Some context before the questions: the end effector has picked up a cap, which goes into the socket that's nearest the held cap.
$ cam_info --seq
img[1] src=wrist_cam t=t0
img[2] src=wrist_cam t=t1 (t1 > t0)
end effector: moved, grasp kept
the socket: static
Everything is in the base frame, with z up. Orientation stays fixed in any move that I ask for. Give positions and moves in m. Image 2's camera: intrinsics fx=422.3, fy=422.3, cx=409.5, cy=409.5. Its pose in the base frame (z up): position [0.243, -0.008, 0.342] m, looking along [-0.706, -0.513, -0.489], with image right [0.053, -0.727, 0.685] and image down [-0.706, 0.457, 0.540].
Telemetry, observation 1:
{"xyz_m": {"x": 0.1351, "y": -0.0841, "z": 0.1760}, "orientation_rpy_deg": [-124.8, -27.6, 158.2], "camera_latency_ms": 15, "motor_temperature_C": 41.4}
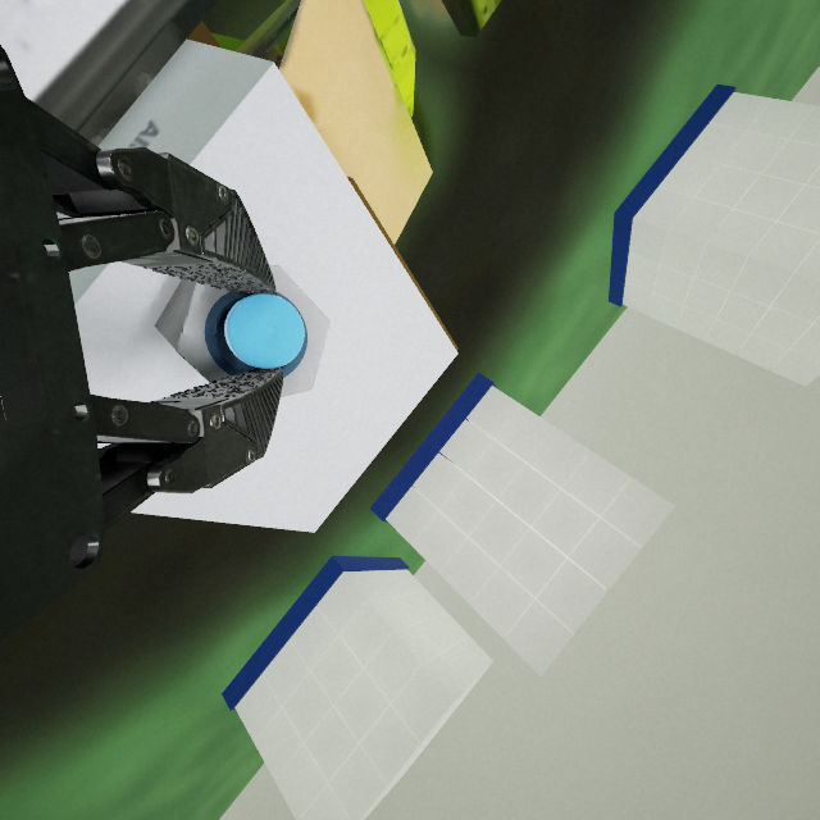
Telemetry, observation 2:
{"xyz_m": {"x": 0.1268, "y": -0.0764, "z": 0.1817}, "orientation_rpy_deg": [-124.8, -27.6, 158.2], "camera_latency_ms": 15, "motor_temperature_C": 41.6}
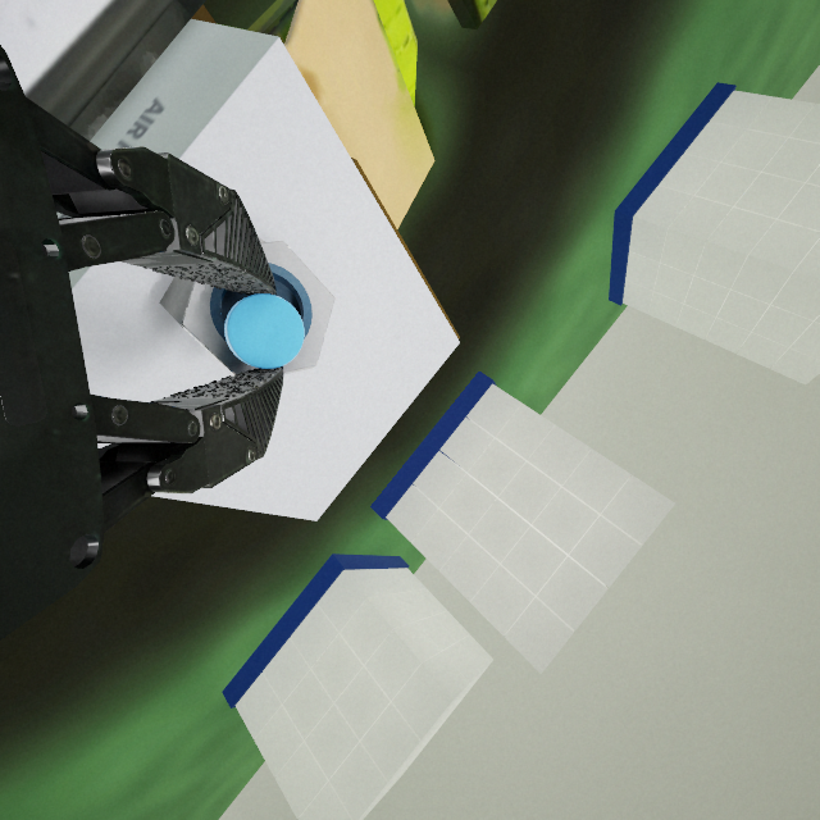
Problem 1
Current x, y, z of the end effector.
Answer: {"x": 0.1268, "y": -0.0764, "z": 0.1817}
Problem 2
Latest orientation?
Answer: [-124.8, -27.6, 158.2]
